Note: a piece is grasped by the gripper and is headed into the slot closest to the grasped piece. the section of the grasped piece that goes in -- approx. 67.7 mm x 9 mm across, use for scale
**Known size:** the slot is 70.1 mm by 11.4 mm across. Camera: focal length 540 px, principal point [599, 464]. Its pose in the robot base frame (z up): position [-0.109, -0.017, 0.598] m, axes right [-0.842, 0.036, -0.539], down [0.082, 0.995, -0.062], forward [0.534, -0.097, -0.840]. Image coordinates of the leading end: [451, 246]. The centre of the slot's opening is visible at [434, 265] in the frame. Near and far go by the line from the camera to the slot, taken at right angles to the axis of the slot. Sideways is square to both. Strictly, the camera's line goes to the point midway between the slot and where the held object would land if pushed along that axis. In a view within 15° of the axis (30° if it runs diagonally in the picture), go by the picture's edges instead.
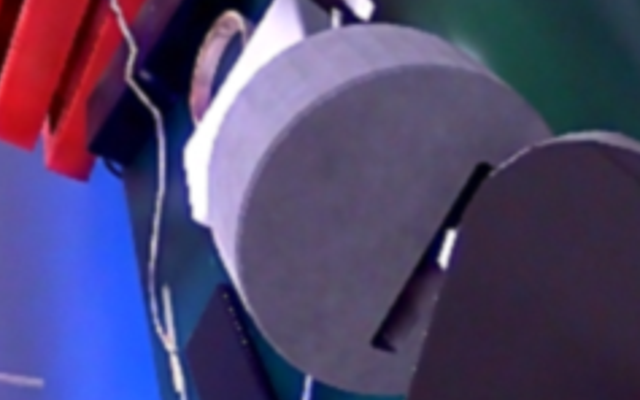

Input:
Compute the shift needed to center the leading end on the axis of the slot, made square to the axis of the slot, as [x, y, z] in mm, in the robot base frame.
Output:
[8.2, 6.9, -6.6]
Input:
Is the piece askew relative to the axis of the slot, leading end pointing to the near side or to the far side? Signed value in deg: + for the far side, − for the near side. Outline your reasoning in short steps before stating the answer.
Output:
Leading end at [451, 246]
10 mm back along its center line: [466, 264]
If it were straight, that would be at [466, 264]
The difference has a component of 0.3 px to the near side
At about 2.83 px/mm, that's 0.3 / 2.83 = 0.1 mm
Its back end leans asin(0.1 / 10) = 1° that way, so its leading end points to the far side
So: 1
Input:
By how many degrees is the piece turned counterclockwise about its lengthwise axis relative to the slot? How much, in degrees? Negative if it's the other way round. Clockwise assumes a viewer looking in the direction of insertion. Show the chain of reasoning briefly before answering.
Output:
Across its leading end, its midline runs from [445, 263] to [456, 228]
Matched to the slot, that would run from [441, 261] to [460, 230]
So it's rolled about 15° counterclockwise
So: 15
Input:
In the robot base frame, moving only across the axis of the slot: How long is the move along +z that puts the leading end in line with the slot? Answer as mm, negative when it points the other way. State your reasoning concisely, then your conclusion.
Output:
Move right ≈ -7.7 mm, along [-0.71, -0.60, -0.36]
Move to the far side ≈ 10.0 mm, along [0.27, 0.23, -0.93]
z: -7.7 × -0.36 + 10.0 × -0.93 = -6.5 mm
So: -6.5
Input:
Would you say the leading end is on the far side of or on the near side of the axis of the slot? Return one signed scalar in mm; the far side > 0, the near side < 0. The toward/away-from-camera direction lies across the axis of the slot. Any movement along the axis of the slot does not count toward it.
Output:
-10.0
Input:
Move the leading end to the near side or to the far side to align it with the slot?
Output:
far side
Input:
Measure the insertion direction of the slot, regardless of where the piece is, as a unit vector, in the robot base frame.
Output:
[0.65, -0.76, 0.00]
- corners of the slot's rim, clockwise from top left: [480, 158], [507, 178], [396, 354], [367, 346]
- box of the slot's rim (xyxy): [367, 158, 507, 354]
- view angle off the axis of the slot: 40 degrees
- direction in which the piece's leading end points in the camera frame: [-0.57, -0.70, 0.43]
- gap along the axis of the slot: 10.3 mm
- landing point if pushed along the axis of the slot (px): [435, 228]
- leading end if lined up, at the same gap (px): [449, 283]
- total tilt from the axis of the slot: 1 degree
